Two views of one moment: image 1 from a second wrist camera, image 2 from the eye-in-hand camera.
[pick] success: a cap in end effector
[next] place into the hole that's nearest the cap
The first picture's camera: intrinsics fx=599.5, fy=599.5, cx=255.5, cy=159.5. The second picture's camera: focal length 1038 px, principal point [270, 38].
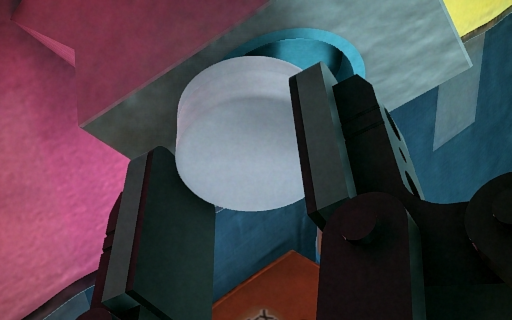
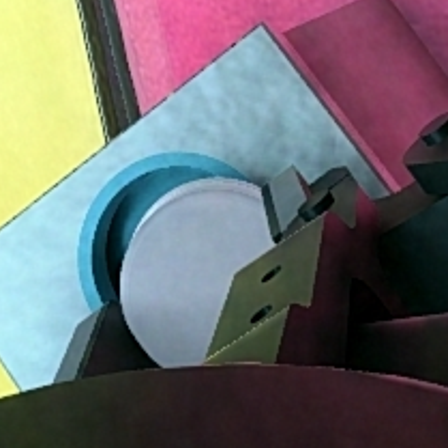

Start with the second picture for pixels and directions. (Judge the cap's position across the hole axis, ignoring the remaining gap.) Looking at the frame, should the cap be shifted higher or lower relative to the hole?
Higher

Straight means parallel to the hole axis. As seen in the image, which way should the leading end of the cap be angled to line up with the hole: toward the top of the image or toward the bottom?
bottom

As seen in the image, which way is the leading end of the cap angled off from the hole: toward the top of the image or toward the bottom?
top

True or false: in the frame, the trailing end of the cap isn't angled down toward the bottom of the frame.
False

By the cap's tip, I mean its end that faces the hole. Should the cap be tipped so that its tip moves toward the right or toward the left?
Its tip should move toward the right.

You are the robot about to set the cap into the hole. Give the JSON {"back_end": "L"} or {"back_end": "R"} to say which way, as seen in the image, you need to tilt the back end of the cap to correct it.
{"back_end": "L"}

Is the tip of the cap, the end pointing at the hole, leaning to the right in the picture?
No

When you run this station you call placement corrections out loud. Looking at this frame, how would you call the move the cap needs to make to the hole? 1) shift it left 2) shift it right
1

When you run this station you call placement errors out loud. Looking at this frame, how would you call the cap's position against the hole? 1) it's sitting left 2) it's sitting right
2

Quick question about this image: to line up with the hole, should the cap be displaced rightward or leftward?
It should be displaced leftward.
